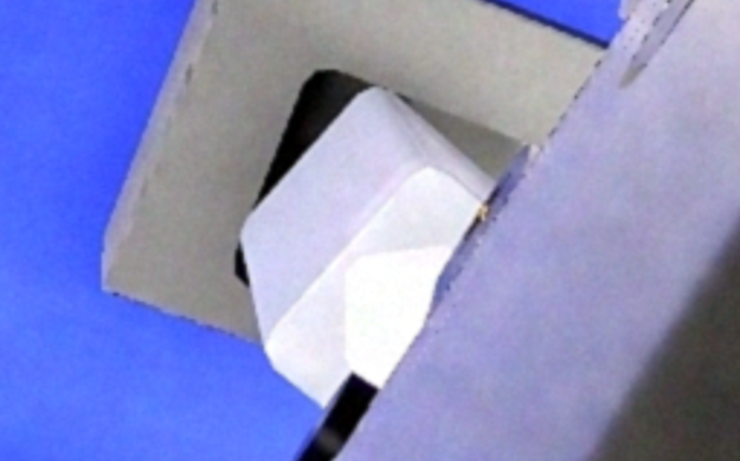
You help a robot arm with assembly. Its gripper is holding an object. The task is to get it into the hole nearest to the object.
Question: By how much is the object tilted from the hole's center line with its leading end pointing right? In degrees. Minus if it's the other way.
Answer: 0
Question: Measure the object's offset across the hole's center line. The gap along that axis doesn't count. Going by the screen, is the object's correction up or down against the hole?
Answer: The correction is up on the screen.
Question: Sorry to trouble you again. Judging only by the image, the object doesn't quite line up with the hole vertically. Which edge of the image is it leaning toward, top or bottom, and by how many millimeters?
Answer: Bottom, 1 mm
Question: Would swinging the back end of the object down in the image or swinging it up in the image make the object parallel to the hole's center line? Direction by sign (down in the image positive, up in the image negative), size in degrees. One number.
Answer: -1
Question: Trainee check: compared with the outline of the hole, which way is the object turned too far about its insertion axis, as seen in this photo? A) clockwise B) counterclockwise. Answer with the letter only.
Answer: A
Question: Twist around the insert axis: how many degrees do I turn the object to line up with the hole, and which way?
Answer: 20°, counterclockwise
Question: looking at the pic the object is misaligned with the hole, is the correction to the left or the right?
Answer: to the right
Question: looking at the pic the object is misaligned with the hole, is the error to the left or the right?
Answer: to the left
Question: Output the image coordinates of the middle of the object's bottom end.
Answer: [420, 256]
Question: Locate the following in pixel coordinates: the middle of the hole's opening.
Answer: [425, 228]
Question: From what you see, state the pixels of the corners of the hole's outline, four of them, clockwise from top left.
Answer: [312, 60], [621, 179], [532, 388], [224, 279]
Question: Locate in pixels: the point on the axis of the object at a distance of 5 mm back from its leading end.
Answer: [426, 268]
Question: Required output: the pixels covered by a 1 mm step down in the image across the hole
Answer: 7.9
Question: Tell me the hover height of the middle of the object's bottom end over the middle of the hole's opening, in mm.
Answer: 9 mm
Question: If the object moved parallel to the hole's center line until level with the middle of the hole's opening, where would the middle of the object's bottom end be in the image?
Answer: [408, 237]
